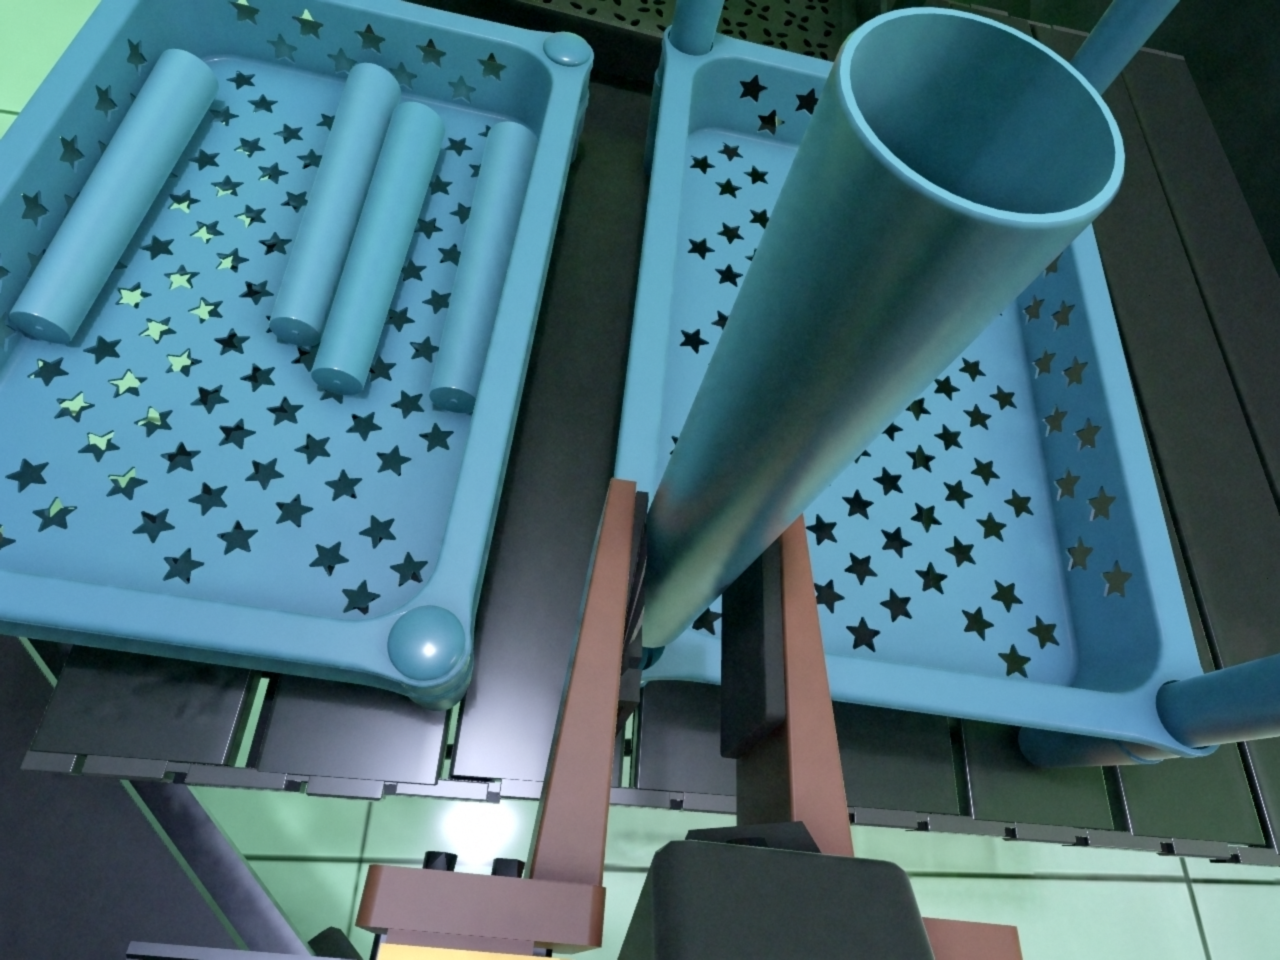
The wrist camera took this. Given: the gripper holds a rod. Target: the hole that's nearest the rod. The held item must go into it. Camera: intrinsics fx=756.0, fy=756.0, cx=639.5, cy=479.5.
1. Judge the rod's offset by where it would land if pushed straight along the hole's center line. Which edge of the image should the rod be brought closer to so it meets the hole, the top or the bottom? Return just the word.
top

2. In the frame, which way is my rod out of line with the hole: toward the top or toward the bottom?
bottom

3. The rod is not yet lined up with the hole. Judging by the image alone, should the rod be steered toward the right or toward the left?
Toward the right

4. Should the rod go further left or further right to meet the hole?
right

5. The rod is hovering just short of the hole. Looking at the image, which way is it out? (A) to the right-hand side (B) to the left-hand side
B
